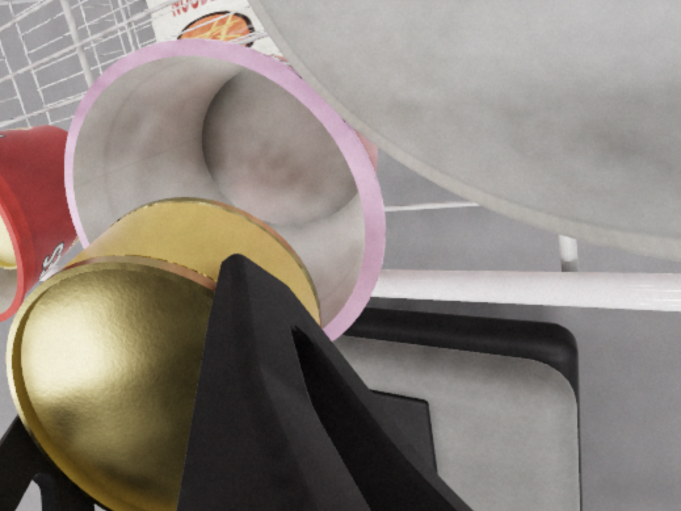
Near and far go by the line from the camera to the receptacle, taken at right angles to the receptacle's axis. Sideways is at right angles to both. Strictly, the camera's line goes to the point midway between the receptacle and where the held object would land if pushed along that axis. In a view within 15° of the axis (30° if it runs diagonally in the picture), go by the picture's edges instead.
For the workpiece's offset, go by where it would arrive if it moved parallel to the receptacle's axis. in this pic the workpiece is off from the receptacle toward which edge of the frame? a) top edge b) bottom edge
b
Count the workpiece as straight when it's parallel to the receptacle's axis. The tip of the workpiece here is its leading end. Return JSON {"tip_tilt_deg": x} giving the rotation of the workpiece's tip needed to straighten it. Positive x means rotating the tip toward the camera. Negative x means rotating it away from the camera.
{"tip_tilt_deg": 14}
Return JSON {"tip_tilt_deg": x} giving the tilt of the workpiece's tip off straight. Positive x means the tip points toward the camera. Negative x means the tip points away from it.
{"tip_tilt_deg": -14}
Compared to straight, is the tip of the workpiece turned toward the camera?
No
